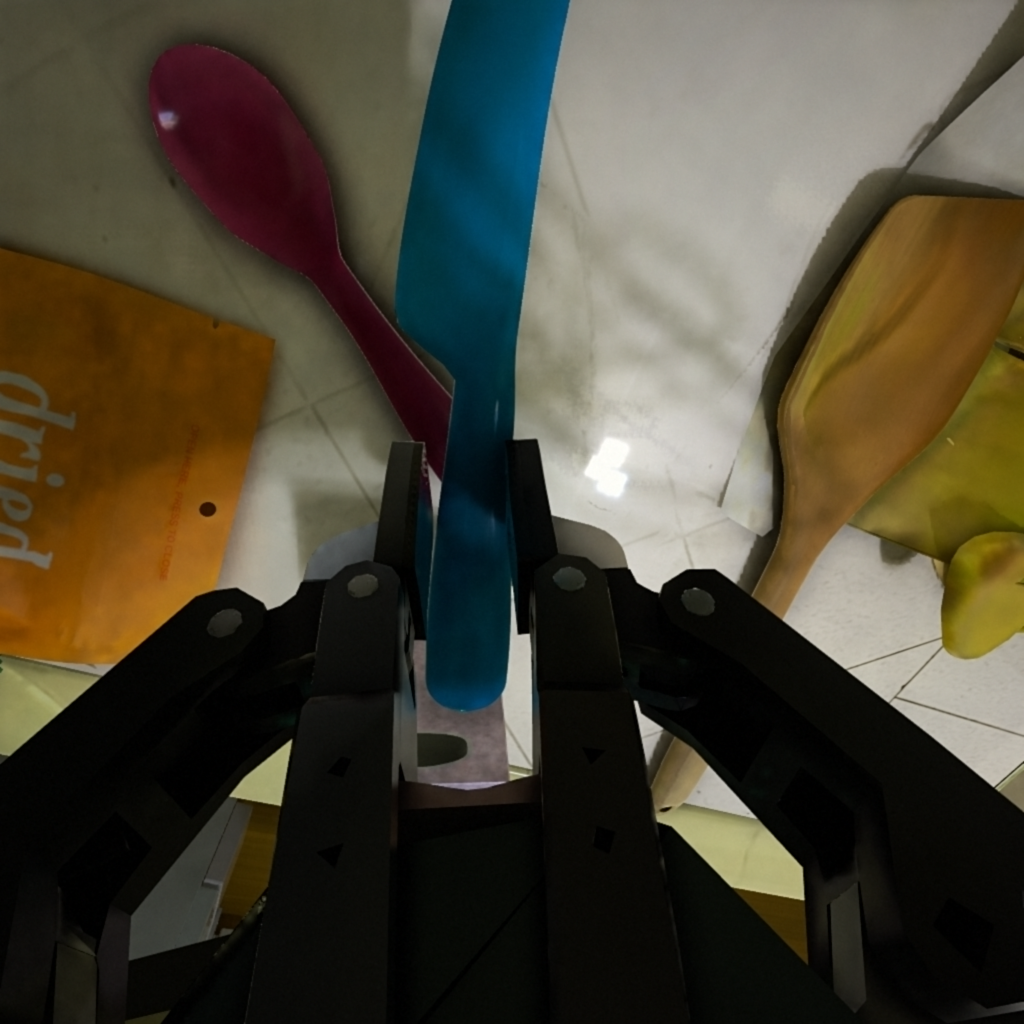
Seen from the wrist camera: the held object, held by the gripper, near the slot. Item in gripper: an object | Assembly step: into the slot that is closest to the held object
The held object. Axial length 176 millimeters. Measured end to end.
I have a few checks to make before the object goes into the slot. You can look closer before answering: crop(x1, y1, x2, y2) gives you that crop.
crop(290, 420, 680, 810)
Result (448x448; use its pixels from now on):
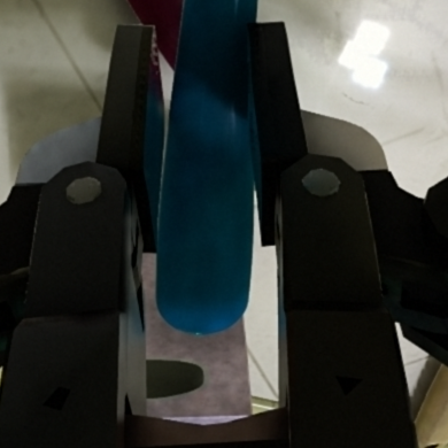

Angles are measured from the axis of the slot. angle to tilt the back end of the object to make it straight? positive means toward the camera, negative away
-3°

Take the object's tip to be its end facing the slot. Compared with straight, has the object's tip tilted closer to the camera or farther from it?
Farther from the camera.

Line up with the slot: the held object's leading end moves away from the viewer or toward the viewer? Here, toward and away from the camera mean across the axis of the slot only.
toward

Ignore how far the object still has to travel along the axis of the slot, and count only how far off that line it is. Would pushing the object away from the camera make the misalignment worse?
Yes

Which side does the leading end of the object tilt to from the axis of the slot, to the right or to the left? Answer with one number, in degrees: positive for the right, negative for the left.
0

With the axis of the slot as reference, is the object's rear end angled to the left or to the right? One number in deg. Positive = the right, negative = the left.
0
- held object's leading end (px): [201, 329]
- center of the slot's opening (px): [150, 378]
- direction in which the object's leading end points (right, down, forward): [-0.08, 0.85, 0.52]
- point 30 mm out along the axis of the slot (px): [150, 290]
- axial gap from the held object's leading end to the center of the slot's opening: 12.7 mm
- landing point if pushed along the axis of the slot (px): [200, 364]
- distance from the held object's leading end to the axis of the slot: 13.3 mm
